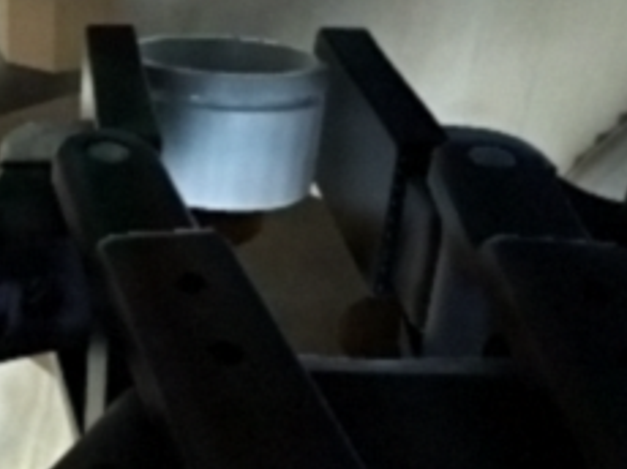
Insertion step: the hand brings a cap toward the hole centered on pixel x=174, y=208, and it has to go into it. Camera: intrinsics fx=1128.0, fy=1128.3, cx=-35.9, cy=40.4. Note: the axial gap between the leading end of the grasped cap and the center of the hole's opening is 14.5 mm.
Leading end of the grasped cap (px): [214, 183]
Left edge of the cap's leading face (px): [120, 175]
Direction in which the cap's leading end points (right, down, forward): [-0.02, 0.98, 0.19]
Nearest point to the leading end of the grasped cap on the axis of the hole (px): [178, 129]
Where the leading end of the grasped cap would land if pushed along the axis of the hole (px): [208, 269]
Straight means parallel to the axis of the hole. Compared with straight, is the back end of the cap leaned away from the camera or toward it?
Away from the camera
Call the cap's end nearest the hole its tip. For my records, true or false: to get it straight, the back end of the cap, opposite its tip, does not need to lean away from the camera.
True
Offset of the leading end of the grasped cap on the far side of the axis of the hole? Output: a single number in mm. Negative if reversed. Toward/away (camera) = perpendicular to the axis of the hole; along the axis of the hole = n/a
-19.2
